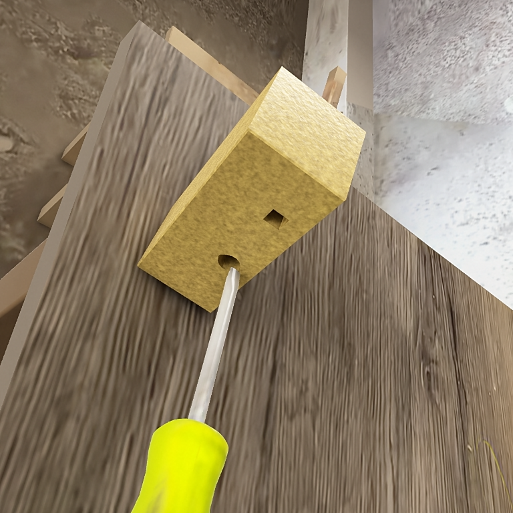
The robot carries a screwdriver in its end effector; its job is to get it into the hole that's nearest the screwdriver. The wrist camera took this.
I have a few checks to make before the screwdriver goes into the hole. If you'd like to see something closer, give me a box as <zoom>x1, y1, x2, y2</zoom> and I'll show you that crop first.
<zoom>170, 230, 270, 330</zoom>
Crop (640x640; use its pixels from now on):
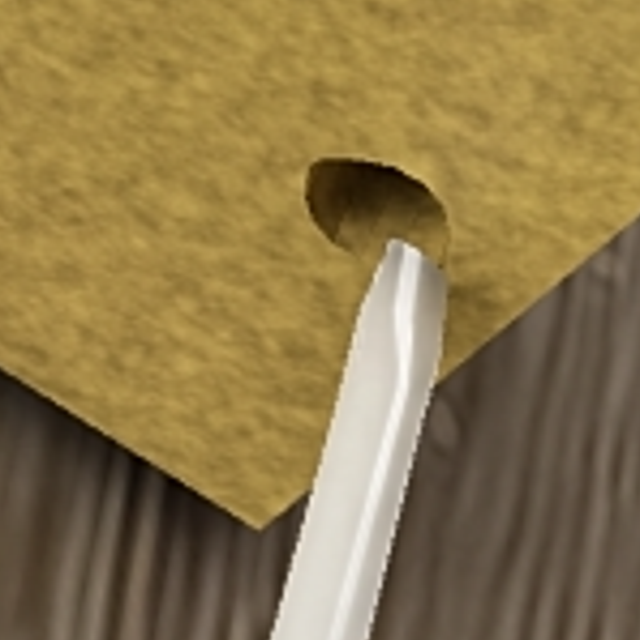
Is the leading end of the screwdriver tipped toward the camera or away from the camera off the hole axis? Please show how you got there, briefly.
If it were straight, the screwdriver would be seen about 52° from end-on
It's seen about 42° from end-on
Its back end leans 52 - 42 = 10° toward the camera, so its leading end points away from the camera
Final answer: Away
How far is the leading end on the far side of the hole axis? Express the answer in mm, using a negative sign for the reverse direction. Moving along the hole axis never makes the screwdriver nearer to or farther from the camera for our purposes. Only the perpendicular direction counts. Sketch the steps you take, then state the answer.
Leading end at (419, 260), hole at (377, 214)
Gap along the axis ≈ 0.8 mm
Pushed straight in, it lands at (423, 251)
Its miss has a component of 15.2 px away from the camera
Scale that way ≈ 10.11 px/mm
Offset = 15.2 / 10.11 = 1.5 mm
Final answer: 1.5
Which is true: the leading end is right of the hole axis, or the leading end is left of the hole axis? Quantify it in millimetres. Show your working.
Leading end at (419, 260), hole at (377, 214)
Gap along the axis ≈ 0.8 mm
Pushed straight in, it lands at (423, 251)
Its miss has a component of 57.4 px right
Scale that way ≈ 16.39 px/mm
Offset = 57.4 / 16.39 = 3.5 mm
Final answer: Right, 3.5 mm
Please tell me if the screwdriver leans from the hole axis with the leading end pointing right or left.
Left
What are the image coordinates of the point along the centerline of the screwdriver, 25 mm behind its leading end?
(343, 547)
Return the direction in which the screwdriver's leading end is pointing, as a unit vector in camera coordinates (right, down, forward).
[0.14, -0.62, 0.77]
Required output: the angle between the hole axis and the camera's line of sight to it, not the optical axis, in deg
52°
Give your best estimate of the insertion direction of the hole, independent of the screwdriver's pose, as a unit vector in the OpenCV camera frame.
[0.29, -0.71, 0.64]
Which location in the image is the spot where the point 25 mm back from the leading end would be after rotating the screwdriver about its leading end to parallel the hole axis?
(279, 577)
